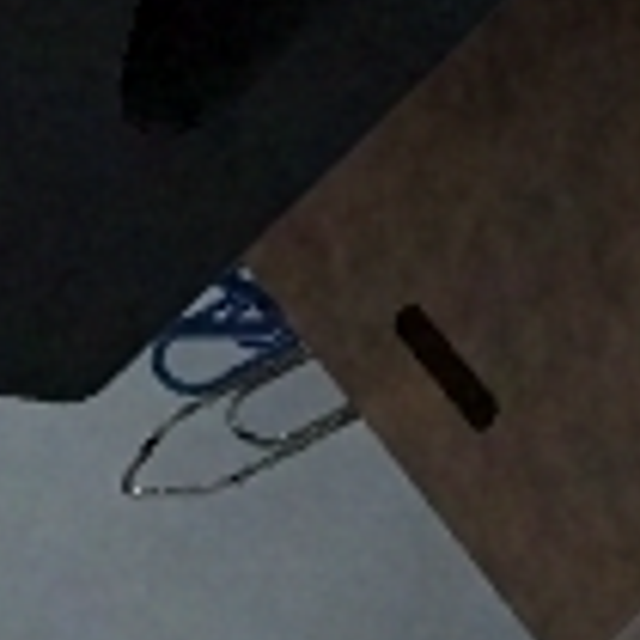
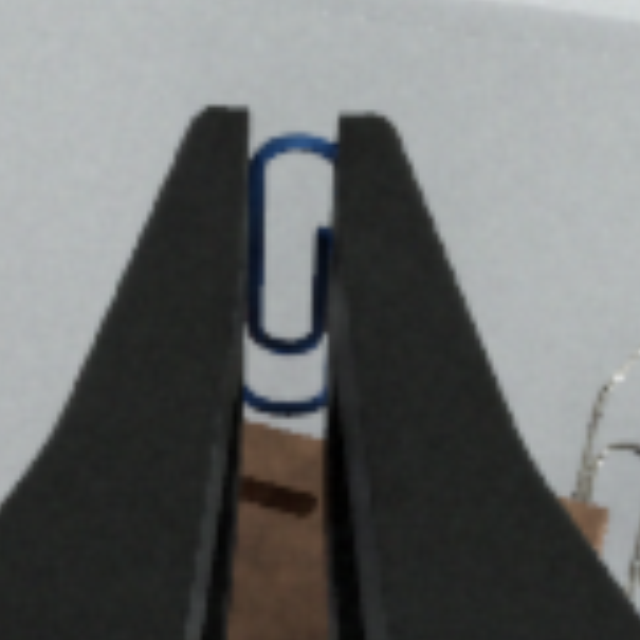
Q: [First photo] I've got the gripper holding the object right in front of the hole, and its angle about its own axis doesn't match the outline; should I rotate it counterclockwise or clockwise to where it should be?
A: Rotate it 14° clockwise.
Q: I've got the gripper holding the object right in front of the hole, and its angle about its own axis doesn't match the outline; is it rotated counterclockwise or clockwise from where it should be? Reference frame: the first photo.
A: It's rotated 14° counterclockwise from where it should be.
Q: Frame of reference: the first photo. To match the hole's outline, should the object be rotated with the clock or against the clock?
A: with
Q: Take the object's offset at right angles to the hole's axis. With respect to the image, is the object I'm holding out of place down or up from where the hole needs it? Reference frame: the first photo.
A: up
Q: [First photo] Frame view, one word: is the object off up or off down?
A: up
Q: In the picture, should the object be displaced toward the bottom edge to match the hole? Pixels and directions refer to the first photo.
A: Yes
